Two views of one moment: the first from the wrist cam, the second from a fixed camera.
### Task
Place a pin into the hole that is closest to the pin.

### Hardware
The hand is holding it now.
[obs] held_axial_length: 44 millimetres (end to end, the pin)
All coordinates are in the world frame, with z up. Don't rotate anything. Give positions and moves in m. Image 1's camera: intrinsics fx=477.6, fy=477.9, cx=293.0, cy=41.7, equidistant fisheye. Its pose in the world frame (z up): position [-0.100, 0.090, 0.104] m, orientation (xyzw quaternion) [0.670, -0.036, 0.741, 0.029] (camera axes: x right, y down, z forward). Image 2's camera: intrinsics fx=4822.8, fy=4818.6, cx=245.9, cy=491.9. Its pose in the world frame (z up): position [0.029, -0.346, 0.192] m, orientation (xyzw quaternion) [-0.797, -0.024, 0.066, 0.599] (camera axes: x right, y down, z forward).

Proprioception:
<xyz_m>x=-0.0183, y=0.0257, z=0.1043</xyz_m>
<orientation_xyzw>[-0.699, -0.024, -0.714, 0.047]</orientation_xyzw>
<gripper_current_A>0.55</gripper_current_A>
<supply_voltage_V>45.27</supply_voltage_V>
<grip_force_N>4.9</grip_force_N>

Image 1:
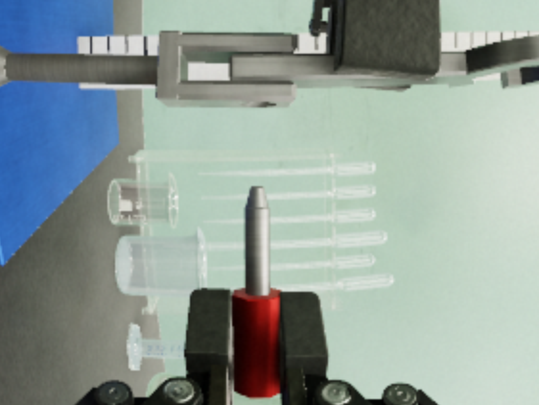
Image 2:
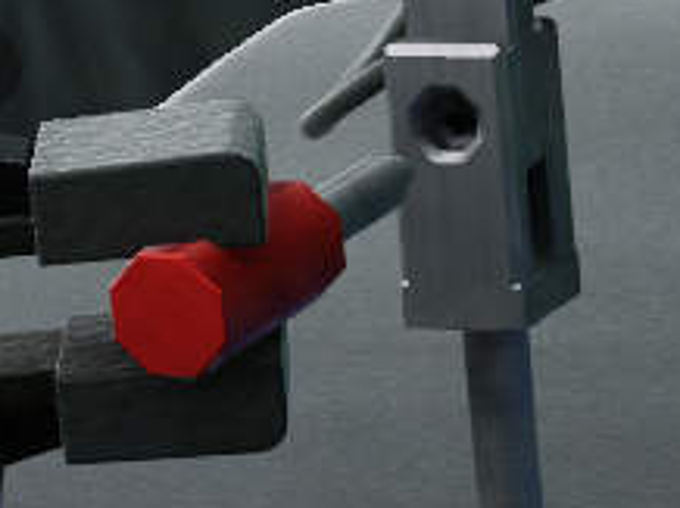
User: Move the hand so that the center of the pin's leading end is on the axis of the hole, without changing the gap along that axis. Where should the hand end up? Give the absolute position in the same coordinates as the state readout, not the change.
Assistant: x=-0.0213, y=0.0268, z=0.1045
